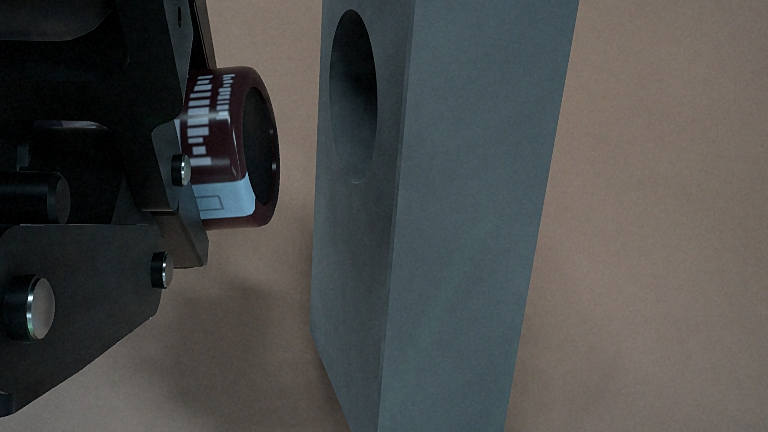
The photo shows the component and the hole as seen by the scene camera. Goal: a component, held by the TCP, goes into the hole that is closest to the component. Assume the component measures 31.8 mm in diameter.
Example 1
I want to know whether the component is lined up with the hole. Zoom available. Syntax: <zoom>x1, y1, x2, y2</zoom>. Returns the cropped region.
<zoom>40, 0, 460, 420</zoom>
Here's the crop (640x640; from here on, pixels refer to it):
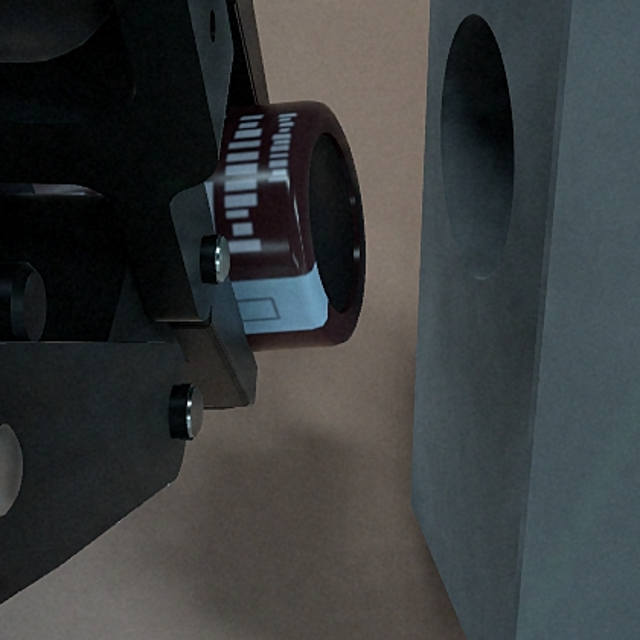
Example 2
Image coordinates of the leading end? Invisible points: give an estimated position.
(337, 223)
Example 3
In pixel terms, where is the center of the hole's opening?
(473, 149)
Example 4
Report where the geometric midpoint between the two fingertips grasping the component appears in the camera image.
(182, 264)
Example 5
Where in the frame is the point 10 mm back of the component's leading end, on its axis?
(262, 229)
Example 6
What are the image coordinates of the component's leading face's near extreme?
(302, 231)
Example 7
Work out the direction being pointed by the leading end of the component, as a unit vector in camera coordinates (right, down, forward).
[0.99, -0.07, -0.12]
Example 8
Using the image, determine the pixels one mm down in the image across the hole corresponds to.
7.3
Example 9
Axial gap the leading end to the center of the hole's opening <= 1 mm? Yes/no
no
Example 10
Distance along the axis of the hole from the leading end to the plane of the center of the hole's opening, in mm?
20.7 mm
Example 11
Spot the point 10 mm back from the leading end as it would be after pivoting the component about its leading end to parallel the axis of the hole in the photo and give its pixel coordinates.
(258, 226)
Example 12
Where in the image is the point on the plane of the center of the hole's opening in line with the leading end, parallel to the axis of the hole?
(490, 216)
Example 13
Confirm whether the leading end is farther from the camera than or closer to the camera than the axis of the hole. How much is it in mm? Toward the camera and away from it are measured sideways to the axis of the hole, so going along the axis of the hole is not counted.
closer, 6.9 mm
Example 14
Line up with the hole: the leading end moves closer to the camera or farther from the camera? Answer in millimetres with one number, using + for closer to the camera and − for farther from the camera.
-6.9
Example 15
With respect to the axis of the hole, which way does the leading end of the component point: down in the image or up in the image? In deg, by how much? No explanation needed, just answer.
up, 3°
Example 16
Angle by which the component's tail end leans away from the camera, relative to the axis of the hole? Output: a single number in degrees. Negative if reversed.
25
